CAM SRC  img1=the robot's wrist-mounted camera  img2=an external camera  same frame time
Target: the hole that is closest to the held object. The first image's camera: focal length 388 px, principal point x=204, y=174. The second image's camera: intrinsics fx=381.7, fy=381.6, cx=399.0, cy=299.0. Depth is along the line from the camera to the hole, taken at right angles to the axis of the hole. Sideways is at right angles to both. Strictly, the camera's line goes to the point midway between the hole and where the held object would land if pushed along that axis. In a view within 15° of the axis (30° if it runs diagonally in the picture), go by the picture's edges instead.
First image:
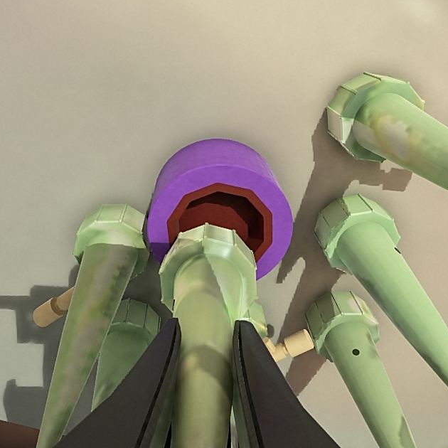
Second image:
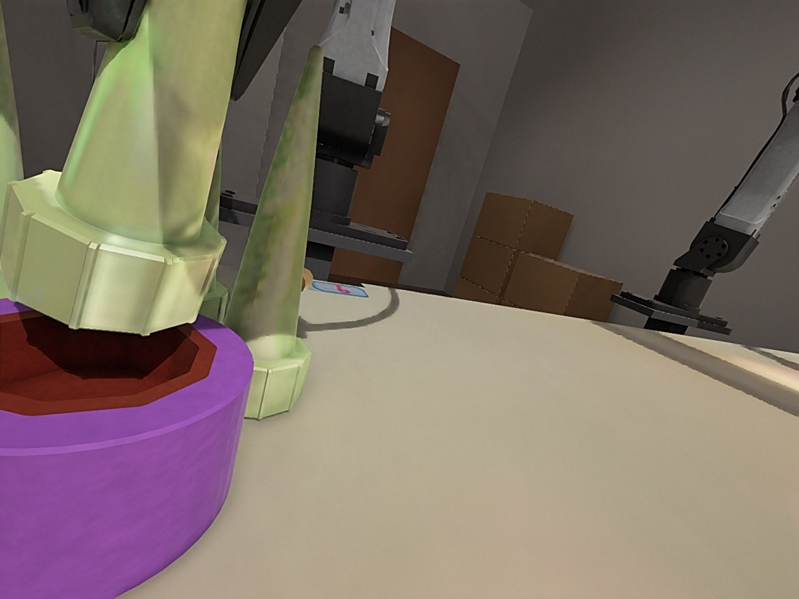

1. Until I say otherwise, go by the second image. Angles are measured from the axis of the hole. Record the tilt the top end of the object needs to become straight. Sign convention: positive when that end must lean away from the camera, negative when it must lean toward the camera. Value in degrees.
12°

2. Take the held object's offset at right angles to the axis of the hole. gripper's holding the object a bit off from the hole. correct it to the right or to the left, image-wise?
to the left

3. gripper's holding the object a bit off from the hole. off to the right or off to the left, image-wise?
to the right

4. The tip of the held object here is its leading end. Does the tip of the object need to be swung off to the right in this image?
Yes.

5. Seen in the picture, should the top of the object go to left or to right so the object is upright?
left

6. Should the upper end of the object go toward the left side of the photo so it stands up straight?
Yes

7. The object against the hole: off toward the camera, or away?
away
